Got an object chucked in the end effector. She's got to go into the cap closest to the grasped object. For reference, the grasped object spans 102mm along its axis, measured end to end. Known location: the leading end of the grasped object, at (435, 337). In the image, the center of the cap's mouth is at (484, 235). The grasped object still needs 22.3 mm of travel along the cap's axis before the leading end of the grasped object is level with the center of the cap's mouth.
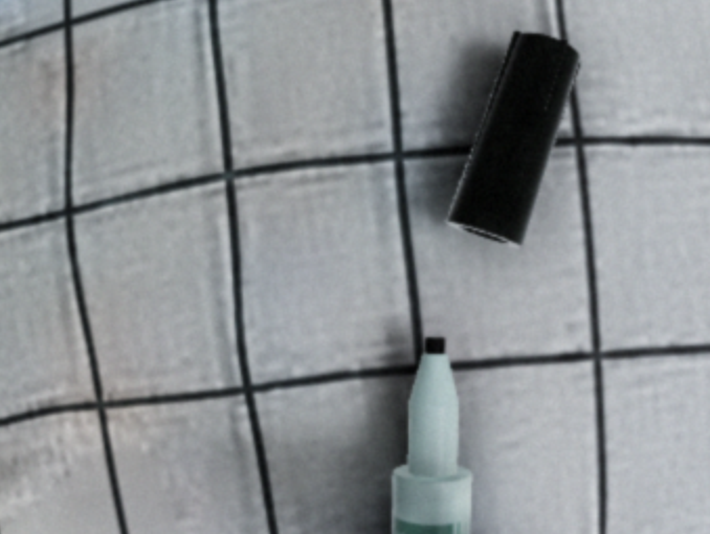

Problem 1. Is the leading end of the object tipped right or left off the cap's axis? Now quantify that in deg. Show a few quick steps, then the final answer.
Leading end at (435, 337)
30 mm back along its center line: (432, 484)
If it were straight, that would be at (389, 477)
The difference has a component of 42.4 px right
At about 4.88 px/mm, that's 42.4 / 4.88 = 8.7 mm
Its rear end leans asin(8.7 / 30) = 17° that way, so its leading end points left
Final answer: 17° left

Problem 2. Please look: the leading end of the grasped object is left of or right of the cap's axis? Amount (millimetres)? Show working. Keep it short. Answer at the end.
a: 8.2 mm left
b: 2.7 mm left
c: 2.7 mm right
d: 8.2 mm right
Leading end at (435, 337), cap at (484, 235)
Gap along the axis ≈ 22.3 mm
Pushed straight in, it lands at (470, 230)
Its miss has a component of 13.8 px left
Scale that way ≈ 5.13 px/mm
Offset = 13.8 / 5.13 = 2.7 mm
Final answer: b

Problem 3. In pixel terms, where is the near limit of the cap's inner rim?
(485, 232)

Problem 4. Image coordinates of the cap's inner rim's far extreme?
(483, 237)
